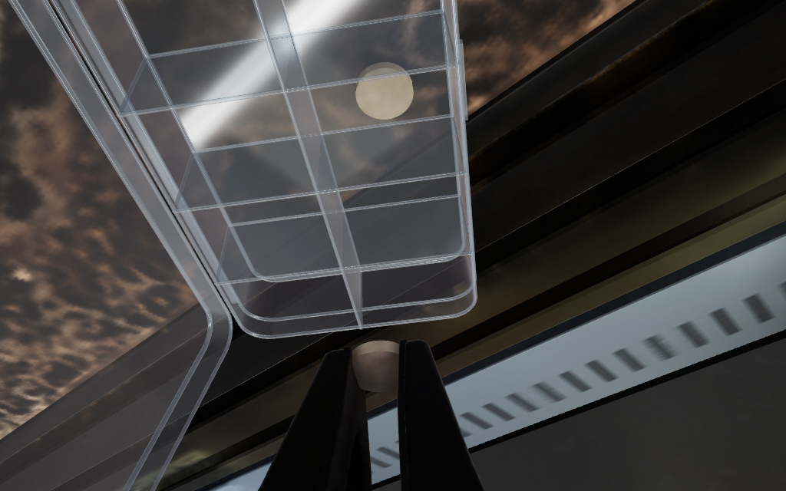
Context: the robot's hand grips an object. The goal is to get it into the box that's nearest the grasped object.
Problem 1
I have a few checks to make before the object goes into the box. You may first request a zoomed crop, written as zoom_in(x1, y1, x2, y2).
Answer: zoom_in(280, 100, 620, 440)
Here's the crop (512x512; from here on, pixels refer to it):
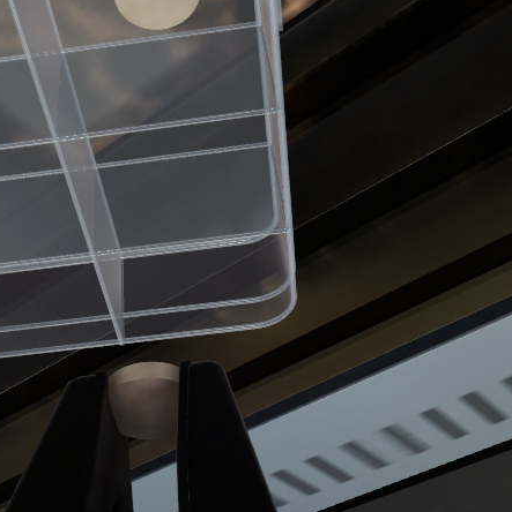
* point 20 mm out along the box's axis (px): (186, 297)

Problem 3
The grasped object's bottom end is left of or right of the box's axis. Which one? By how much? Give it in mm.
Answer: left, 5.1 mm

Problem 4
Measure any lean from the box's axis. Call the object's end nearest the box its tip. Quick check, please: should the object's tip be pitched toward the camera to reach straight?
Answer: Yes

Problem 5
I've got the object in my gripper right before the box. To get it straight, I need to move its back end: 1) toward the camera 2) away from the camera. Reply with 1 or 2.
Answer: 2
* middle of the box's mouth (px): (179, 187)

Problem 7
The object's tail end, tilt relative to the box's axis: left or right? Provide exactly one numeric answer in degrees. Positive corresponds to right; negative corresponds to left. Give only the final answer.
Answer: 0

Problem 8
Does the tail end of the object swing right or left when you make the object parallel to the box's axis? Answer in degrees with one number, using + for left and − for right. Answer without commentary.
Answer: 0
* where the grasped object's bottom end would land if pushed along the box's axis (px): (144, 195)
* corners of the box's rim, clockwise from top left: (59, 142), (277, 112), (286, 228), (95, 252)

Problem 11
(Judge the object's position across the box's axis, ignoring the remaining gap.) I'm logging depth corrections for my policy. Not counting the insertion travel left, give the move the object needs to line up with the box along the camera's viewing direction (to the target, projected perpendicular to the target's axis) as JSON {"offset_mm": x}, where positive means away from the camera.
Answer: {"offset_mm": -1.2}

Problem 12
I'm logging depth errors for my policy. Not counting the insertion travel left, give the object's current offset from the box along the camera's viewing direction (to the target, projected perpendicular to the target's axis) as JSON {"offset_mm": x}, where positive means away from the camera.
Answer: {"offset_mm": 1.2}
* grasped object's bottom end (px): (150, 385)
